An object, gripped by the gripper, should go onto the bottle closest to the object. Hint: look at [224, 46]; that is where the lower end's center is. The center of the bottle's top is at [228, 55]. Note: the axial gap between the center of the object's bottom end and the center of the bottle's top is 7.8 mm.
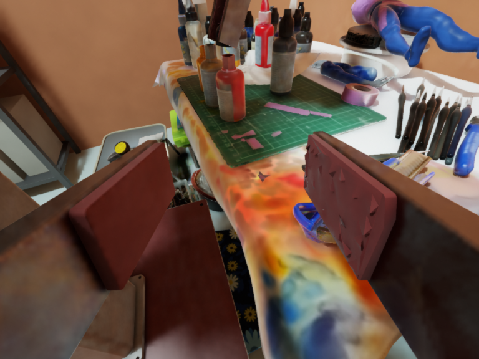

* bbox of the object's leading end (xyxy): [215, 44, 232, 47]
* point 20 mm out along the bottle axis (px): [226, 34]
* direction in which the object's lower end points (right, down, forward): [-0.13, 0.79, 0.60]
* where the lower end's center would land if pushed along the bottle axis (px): [224, 54]

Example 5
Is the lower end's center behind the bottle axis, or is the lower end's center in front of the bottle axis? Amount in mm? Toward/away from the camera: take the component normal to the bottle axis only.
Unclear from this view: somewhere between 1 mm in front and 16 mm behind. I'd look again from closer, or from another side.

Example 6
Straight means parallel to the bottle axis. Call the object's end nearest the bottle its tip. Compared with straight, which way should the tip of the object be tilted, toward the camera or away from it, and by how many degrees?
Away from the camera, 7°

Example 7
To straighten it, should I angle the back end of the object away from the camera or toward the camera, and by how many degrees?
Toward the camera, 7 degrees
